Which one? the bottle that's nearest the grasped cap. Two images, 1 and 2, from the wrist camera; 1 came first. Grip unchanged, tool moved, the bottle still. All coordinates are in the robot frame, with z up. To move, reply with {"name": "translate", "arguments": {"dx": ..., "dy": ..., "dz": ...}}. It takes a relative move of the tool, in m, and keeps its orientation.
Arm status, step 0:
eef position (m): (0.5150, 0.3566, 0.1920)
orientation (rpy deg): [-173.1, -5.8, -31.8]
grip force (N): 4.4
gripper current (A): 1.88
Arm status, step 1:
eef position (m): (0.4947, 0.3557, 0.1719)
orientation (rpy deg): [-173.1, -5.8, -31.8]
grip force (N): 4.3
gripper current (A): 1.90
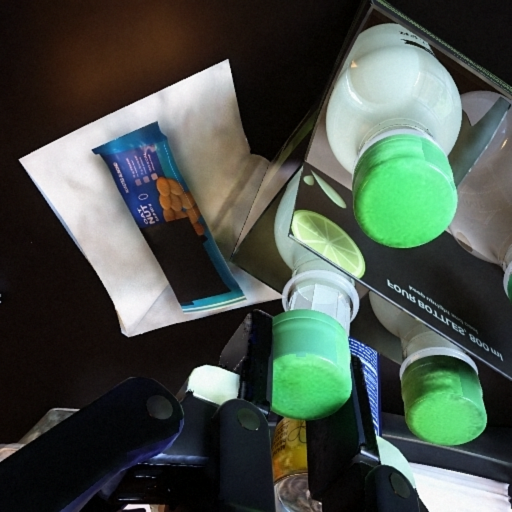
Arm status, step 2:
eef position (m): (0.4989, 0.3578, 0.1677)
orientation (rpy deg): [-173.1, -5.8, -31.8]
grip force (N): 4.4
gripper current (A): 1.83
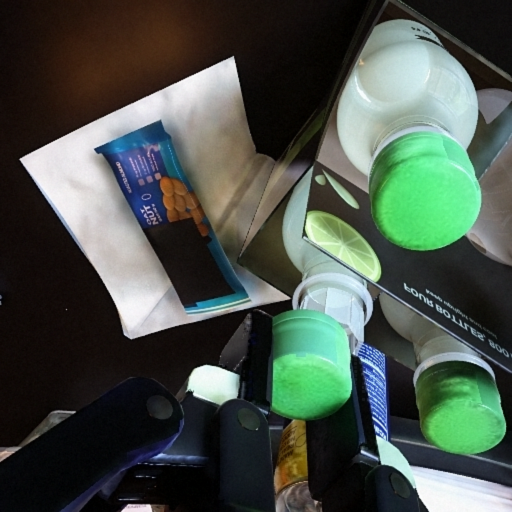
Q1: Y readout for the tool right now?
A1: 0.3578
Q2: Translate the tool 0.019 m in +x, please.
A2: {"name": "translate", "arguments": {"dx": 0.0190, "dy": 0.0000, "dz": 0.0000}}
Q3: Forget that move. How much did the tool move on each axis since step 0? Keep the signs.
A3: (-0.0161, 0.0012, -0.0243)
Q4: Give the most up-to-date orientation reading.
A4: [-173.1, -5.8, -31.8]
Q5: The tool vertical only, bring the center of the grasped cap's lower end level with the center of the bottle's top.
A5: {"name": "translate", "arguments": {"dx": 0.0000, "dy": 0.0000, "dz": -0.0067}}
